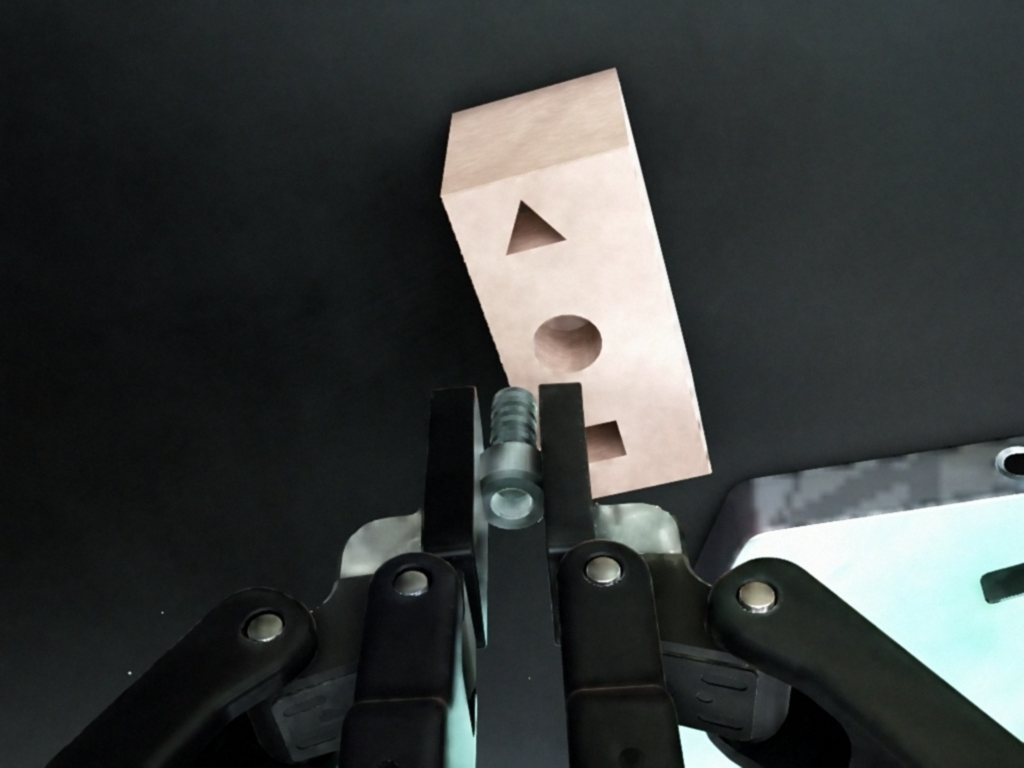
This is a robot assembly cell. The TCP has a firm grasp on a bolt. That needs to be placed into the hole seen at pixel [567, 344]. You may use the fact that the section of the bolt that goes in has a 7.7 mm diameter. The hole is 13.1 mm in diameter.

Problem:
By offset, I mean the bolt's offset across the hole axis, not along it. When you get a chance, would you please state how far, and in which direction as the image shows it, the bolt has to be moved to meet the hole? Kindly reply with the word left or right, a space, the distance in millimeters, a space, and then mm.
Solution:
right 9.7 mm

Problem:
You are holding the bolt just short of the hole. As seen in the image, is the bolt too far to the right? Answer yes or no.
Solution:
No

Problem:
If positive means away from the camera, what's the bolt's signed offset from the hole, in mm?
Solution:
-1.0 mm

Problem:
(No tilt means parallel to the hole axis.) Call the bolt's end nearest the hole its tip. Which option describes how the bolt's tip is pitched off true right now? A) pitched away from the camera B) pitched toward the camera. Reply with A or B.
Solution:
B

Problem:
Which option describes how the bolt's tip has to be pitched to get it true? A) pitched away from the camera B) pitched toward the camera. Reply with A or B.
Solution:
A
